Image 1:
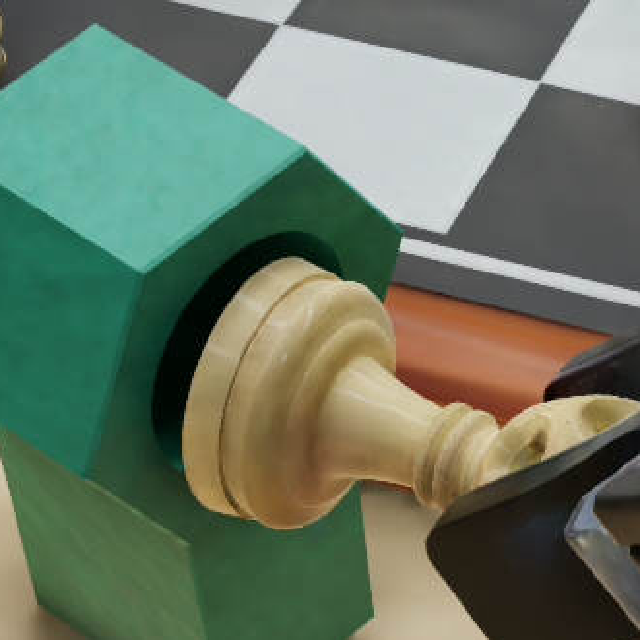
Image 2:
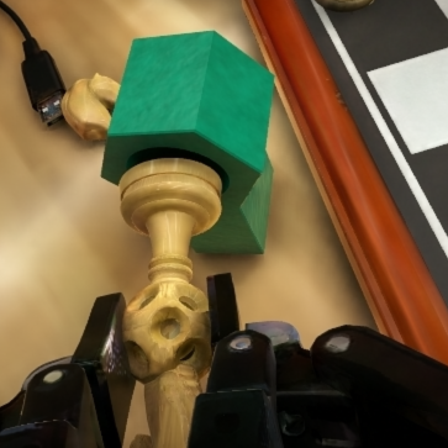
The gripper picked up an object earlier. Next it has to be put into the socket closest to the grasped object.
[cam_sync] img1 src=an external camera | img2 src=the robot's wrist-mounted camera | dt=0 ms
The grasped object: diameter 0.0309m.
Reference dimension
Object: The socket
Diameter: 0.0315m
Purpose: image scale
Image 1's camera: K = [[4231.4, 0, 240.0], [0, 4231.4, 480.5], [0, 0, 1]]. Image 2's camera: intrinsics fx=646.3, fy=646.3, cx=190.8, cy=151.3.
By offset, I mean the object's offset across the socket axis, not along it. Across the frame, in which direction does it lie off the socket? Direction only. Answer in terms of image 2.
left
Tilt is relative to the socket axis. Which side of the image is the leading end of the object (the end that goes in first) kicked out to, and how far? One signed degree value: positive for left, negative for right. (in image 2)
11°
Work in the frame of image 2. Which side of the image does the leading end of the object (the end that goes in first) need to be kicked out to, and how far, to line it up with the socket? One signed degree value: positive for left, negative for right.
-11°
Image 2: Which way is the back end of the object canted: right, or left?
It's canted right.
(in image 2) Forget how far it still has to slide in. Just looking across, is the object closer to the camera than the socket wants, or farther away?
farther away
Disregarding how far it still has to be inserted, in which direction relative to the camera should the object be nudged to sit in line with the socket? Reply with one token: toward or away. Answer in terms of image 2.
toward
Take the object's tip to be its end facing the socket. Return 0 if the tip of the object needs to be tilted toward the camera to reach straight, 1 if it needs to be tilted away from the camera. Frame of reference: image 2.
0
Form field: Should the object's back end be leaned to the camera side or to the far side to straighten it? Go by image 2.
The back end should be leaned 6° to the far side.
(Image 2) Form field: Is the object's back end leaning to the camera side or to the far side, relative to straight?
The back end leans 6° to the camera side.
